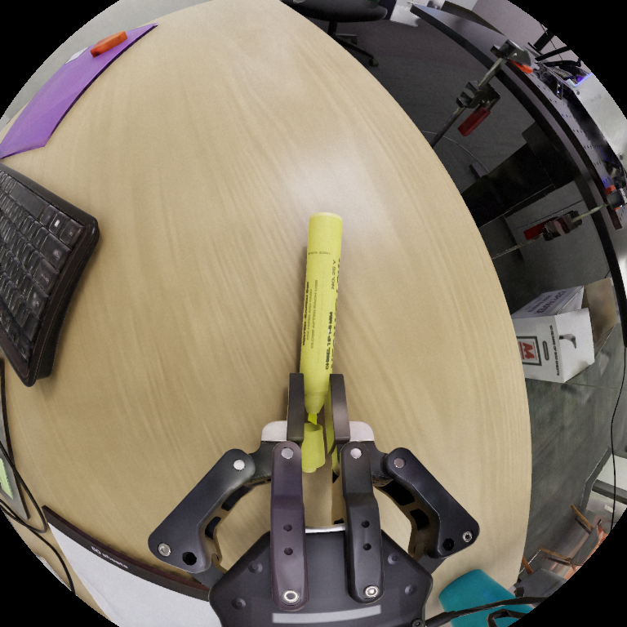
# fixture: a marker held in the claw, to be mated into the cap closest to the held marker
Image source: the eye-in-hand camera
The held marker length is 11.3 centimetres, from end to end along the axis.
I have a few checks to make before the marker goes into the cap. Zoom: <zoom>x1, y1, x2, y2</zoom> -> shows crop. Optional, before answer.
<zoom>260, 340, 360, 440</zoom>
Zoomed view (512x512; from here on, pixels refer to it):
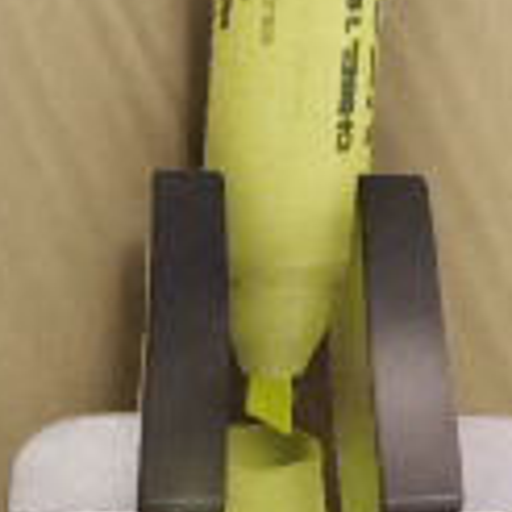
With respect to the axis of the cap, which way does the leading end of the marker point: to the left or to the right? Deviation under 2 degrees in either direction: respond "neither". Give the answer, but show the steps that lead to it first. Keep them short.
Leading end at (275, 429)
30 mm back along its center line: (295, 169)
If it were straight, that would be at (279, 162)
The difference has a component of 15.5 px to the right
At about 9.6 px/mm, that's 15.5 / 9.6 = 1.6 mm
Its tail end leans asin(1.6 / 30) = 3° that way, so its leading end points to the left
=> Left
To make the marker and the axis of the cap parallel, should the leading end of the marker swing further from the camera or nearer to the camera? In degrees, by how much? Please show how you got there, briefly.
If it were straight, the marker would be seen about 70° from end-on
It's seen about 64° from end-on
Its tail end leans 70 - 64 = 6° nearer to the camera, so its leading end points further from the camera
=> 6 degrees nearer
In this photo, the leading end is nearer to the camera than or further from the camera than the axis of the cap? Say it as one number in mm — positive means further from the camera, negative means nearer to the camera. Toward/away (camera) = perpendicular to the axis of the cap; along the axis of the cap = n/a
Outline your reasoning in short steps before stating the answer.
Leading end at (275, 429), cap at (253, 447)
Gap along the axis ≈ 2.2 mm
Pushed straight in, it lands at (275, 448)
Its miss has a component of 0.8 px nearer to the camera
Scale that way ≈ 3.17 px/mm
Offset = 0.8 / 3.17 = 0.3 mm
=> -0.3
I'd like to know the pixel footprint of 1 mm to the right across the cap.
9.2
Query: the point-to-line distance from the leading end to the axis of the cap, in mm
2.4
